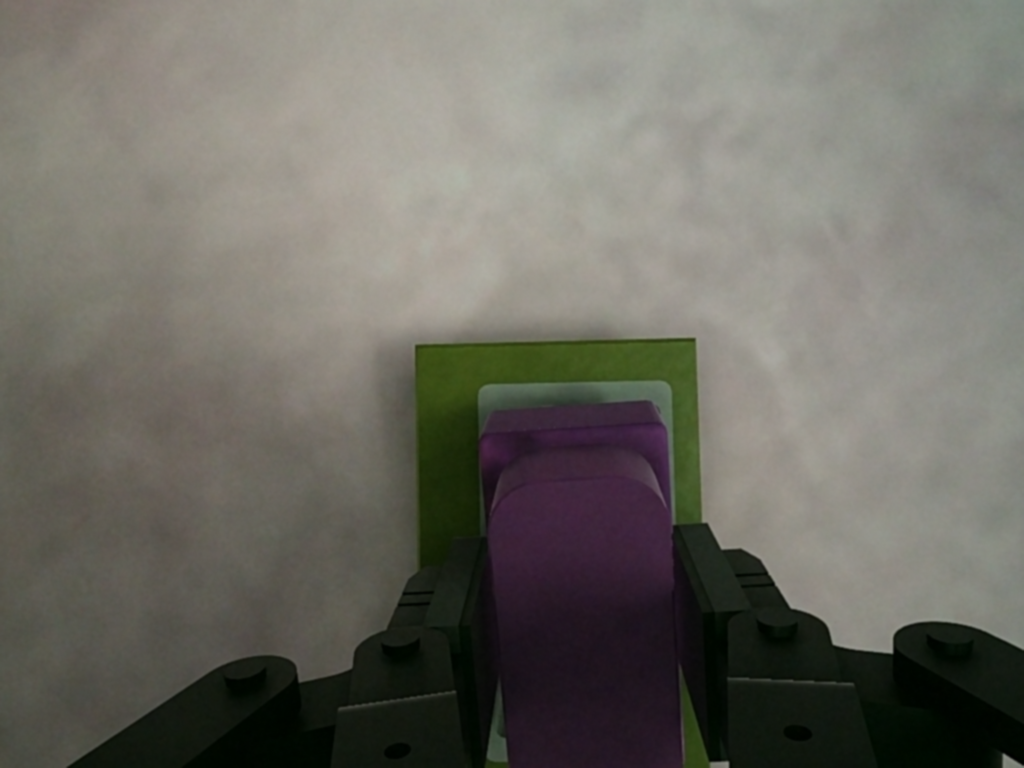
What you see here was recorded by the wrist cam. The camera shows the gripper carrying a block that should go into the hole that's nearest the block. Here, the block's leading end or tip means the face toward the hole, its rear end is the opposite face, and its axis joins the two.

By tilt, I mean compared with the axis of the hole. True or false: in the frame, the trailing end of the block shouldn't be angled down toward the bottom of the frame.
True
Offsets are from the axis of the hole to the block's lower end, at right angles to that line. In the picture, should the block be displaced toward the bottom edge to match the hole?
Yes
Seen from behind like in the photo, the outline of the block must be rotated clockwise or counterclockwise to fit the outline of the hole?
clockwise
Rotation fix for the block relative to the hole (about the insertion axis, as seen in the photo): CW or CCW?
CW
